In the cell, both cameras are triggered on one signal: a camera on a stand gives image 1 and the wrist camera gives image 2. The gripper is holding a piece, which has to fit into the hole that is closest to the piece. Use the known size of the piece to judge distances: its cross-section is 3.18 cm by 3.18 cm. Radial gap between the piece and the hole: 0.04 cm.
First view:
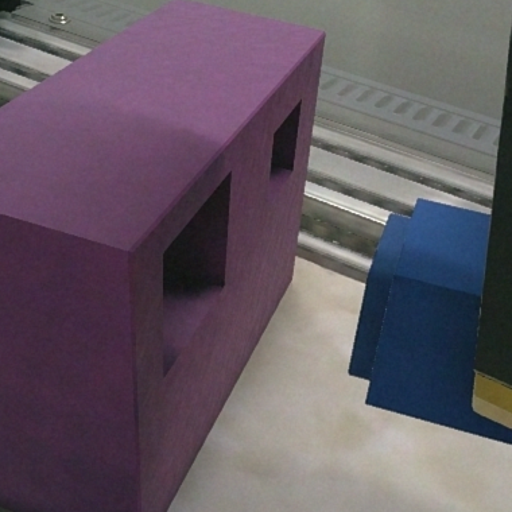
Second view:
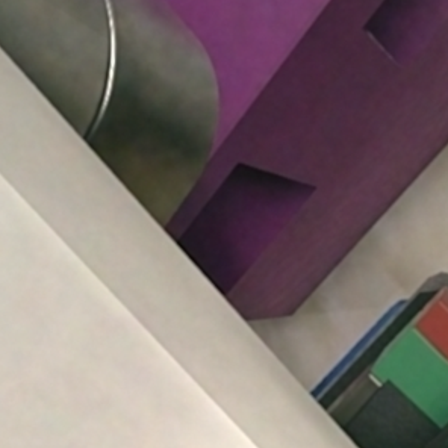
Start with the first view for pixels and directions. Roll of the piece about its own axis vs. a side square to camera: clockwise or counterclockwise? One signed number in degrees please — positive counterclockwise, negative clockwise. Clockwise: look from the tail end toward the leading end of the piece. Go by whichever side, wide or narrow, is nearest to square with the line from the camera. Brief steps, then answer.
Across its leading end, its midline runs from x=358, y=341 to x=380, y=237
Square to the camera, that would run from x=353, y=355 to x=384, y=229
So it's rolled about 35° counterclockwise
Answer: 35

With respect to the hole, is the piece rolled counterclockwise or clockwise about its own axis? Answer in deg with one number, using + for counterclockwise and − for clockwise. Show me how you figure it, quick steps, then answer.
Across its leading end, its midline runs from x=358, y=341 to x=380, y=237
Matched to the hole, that would run from x=359, y=339 to x=379, y=239
So it's rolled about 4° clockwise
Answer: -4

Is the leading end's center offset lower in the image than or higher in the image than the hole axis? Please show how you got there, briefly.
Leading end at x=369, y=292, hole at x=198, y=272
Gap along the axis ≈ 35.0 mm
Pushed straight in, it lands at x=211, y=246
Its miss has a component of 28.4 px toward the top of the picture
Scale that way ≈ 4.74 px/mm
Offset = 28.4 / 4.74 = 6.0 mm
Answer: Higher

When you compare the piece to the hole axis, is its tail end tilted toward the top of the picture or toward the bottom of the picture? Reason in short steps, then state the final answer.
Leading end at x=369, y=292
20 mm back along its center line: x=465, y=316
If it were straight, that would be at x=464, y=319
The difference has a component of 3.0 px toward the top of the picture
At about 4.96 px/mm, that's 3.0 / 4.96 = 0.6 mm
Its tail end leans asin(0.6 / 20) = 2° that way, so its leading end points toward the bottom of the picture
Answer: Up

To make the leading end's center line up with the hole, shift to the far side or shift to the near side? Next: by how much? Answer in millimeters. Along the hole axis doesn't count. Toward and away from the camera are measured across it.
4.1 mm to the near side

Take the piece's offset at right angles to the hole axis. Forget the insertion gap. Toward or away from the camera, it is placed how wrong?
Too far away from the camera

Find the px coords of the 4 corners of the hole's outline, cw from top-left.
x=231, y=169, x=224, y=286, x=163, y=379, x=163, y=253

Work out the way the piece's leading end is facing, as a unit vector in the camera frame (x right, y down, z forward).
[-0.96, -0.24, 0.15]

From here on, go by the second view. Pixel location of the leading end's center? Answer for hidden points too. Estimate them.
x=369, y=349

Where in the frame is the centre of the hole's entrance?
x=231, y=239

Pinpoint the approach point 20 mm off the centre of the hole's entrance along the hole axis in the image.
x=299, y=315

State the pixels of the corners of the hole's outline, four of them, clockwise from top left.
x=238, y=162, x=317, y=187, x=226, y=295, x=132, y=298

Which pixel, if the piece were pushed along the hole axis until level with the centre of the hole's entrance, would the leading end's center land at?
x=247, y=211

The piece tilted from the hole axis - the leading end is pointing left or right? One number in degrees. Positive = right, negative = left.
-1
